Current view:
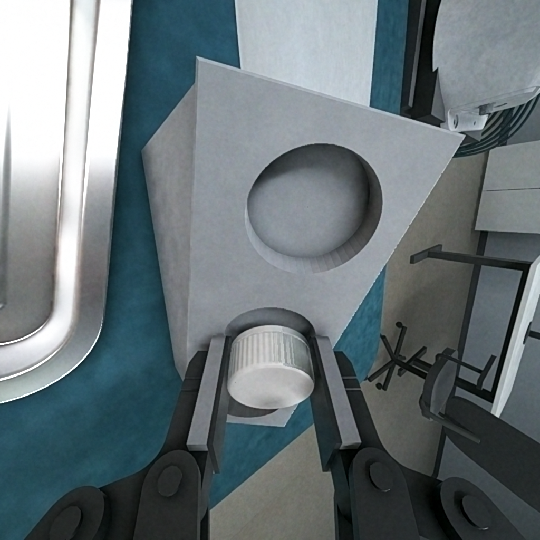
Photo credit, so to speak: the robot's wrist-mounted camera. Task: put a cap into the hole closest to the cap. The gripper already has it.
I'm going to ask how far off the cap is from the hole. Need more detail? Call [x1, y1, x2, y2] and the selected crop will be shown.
[200, 270, 360, 430]
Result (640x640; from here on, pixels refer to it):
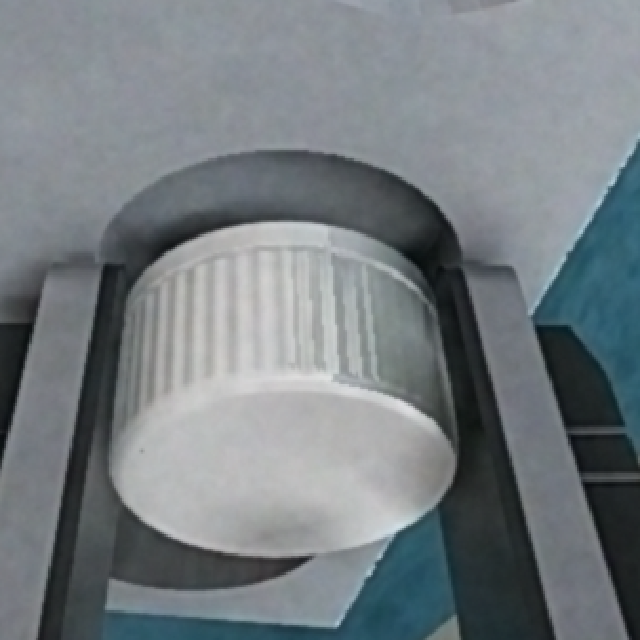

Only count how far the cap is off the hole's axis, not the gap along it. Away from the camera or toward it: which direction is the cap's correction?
Toward the camera.

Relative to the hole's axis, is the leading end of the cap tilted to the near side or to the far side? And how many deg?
Near side, 0.2°

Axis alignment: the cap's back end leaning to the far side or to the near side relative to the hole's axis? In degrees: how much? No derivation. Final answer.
Far side, 0.2°

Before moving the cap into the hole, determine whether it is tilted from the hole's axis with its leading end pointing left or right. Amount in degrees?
Left, 0.5°
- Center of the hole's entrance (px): [279, 281]
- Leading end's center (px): [280, 324]
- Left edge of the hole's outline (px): [95, 284]
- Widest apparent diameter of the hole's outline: 370 px
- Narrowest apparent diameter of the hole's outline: 235 px
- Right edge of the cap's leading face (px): [435, 320]
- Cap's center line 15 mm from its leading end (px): [284, 466]
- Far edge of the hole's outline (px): [280, 386]
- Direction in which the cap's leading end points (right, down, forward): [-0.02, -0.59, 0.81]
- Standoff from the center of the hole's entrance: 2.8 mm
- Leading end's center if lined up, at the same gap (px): [279, 304]
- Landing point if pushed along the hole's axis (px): [279, 301]
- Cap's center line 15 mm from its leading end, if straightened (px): [282, 466]
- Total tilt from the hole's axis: 0.5°
